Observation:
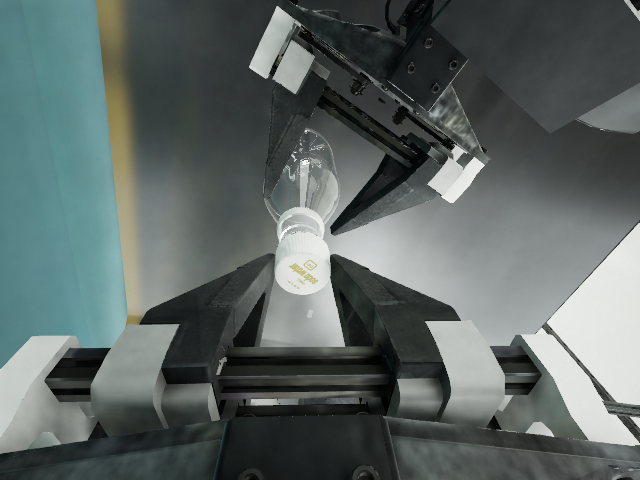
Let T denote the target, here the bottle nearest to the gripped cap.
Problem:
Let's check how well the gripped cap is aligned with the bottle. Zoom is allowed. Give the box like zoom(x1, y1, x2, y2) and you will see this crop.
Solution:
zoom(260, 190, 360, 290)
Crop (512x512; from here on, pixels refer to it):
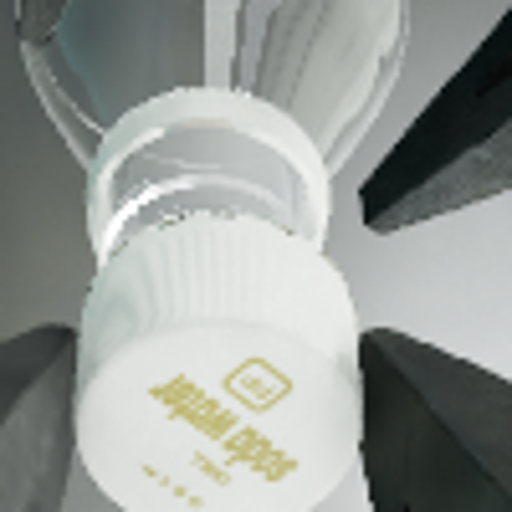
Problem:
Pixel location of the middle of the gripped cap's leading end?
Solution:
x=219, y=327
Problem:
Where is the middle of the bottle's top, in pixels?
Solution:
x=205, y=291
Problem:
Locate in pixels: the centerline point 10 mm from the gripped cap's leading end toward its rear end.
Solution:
x=218, y=383
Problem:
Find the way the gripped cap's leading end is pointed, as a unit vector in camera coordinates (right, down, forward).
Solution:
[-0.05, -0.55, 0.83]
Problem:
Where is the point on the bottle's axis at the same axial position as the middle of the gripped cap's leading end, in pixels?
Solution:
x=203, y=358
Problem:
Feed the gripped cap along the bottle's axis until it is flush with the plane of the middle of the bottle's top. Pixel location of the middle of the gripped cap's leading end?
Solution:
x=220, y=261
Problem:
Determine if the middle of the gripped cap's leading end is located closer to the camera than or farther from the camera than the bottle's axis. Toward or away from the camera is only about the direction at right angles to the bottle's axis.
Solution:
Closer
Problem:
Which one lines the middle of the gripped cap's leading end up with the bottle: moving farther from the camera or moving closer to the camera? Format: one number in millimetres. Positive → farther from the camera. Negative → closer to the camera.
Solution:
4.3
